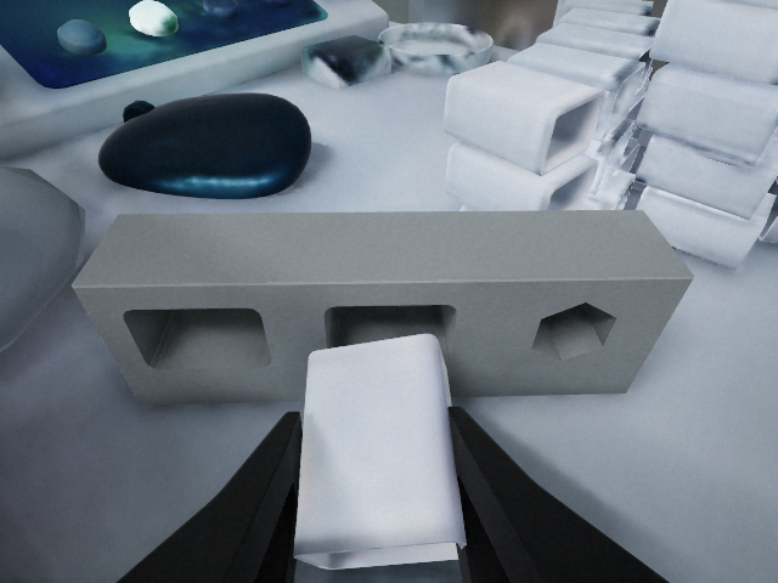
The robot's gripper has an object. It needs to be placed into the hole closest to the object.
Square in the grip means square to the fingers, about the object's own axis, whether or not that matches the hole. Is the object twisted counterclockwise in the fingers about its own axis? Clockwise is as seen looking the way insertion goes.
yes
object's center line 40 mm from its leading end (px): (385, 526)
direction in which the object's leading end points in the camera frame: [-0.04, -0.80, 0.60]
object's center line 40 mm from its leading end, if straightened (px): (385, 515)
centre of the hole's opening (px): (390, 337)
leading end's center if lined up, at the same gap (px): (391, 359)
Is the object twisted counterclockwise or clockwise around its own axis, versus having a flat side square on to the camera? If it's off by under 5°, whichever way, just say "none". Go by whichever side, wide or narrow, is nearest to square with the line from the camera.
counterclockwise
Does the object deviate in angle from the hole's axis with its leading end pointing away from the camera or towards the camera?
towards
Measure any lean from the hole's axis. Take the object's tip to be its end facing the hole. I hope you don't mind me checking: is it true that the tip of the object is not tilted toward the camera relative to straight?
No
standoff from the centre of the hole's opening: 0.81 cm
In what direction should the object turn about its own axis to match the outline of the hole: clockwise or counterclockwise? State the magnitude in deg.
clockwise, 14°
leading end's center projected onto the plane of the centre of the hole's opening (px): (379, 338)
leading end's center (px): (379, 361)
